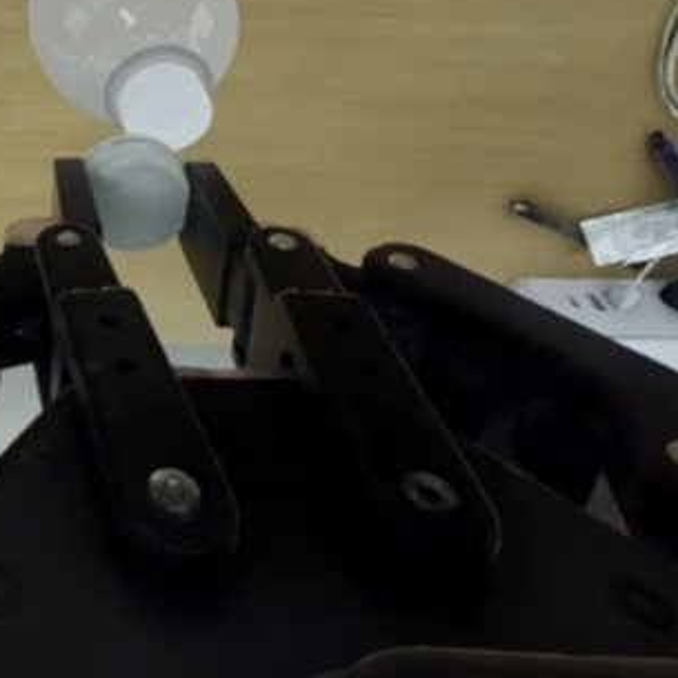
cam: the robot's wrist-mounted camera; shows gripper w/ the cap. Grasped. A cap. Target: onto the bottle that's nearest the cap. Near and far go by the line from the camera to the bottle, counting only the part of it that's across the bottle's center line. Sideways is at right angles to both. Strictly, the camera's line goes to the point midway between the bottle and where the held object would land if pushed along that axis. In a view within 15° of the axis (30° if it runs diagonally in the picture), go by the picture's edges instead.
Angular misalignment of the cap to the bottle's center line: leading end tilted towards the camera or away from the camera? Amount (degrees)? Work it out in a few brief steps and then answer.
If it were straight, the cap would be seen about 44° from end-on
It's seen about 33° from end-on
Its rear end leans 44 - 33 = 11° towards the camera, so its leading end points away from the camera
Final answer: 11° away

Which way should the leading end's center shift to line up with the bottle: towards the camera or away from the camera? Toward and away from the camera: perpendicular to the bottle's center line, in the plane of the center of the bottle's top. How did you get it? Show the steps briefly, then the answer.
Leading end at (128, 182), bottle at (168, 119)
Gap along the axis ≈ 8.8 mm
Pushed straight on, it lands at (122, 160)
Its miss has a component of 25.9 px away from the camera
Scale that way ≈ 2.94 px/mm
Offset = 25.9 / 2.94 = 8.8 mm
Final answer: Towards
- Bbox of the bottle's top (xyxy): [124, 83, 212, 153]
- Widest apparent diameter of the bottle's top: 90 px
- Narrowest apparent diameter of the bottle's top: 67 px
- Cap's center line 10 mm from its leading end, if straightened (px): (136, 211)
